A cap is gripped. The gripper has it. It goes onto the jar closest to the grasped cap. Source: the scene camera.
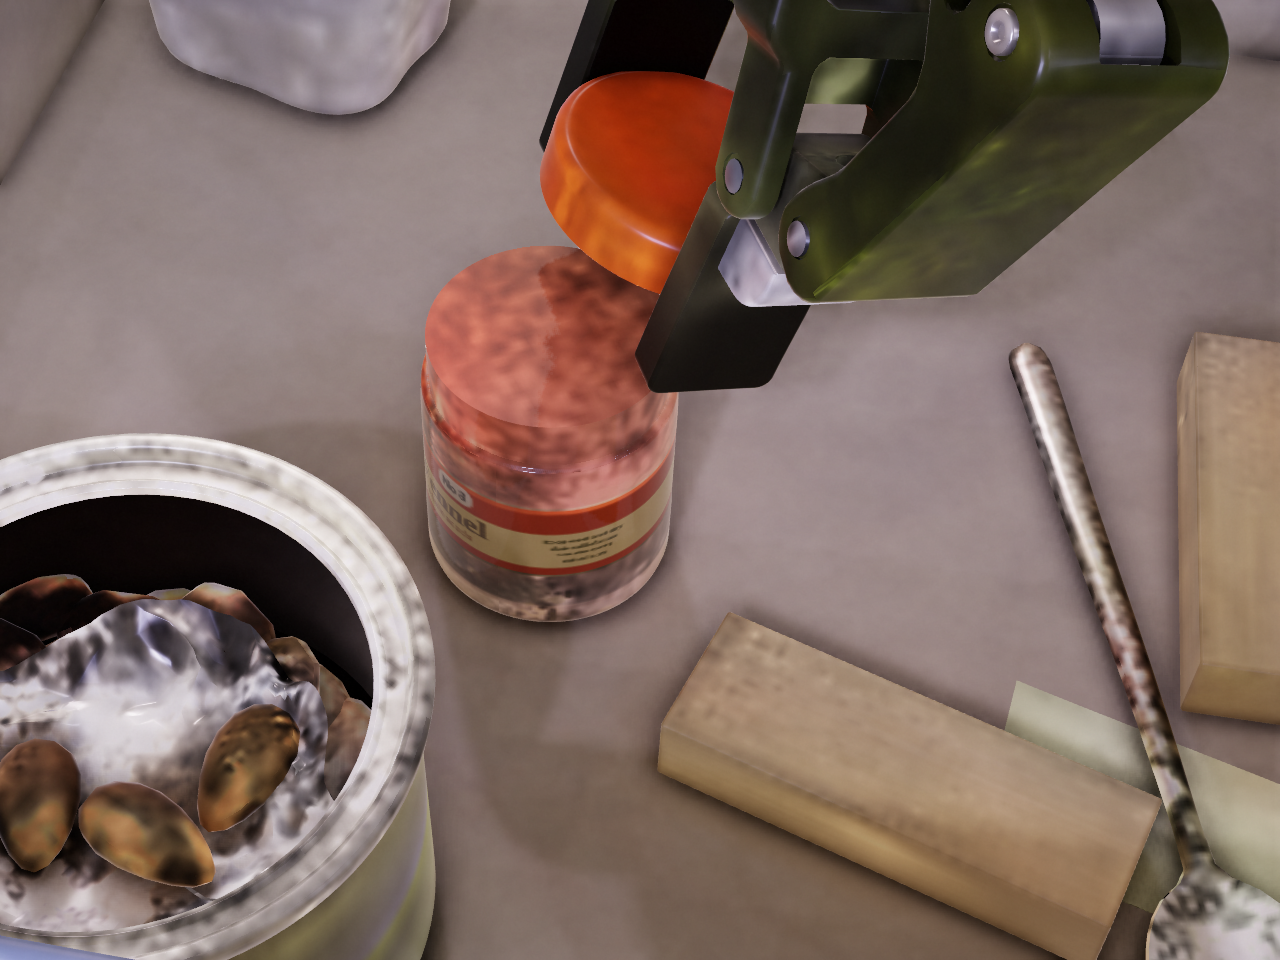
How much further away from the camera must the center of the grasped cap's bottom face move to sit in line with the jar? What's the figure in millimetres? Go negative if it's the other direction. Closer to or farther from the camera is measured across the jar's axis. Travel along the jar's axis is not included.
-7
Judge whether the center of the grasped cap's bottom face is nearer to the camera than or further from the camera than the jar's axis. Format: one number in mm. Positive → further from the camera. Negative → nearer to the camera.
7
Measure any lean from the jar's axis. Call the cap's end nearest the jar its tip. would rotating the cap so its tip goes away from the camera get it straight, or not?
yes
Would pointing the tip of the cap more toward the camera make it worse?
Yes
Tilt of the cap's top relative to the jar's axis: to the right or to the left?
Right
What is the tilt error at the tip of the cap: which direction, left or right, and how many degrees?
Left, 15.3°
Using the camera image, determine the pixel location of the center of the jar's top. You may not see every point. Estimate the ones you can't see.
(550, 332)
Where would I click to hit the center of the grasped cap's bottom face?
(674, 208)
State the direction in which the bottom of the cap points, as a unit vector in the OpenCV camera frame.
[-0.30, 0.66, 0.69]
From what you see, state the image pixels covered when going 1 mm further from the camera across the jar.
4.6
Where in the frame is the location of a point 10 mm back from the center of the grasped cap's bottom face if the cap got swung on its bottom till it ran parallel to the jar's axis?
(678, 160)
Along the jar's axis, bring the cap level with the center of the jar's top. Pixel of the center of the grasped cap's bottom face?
(667, 307)
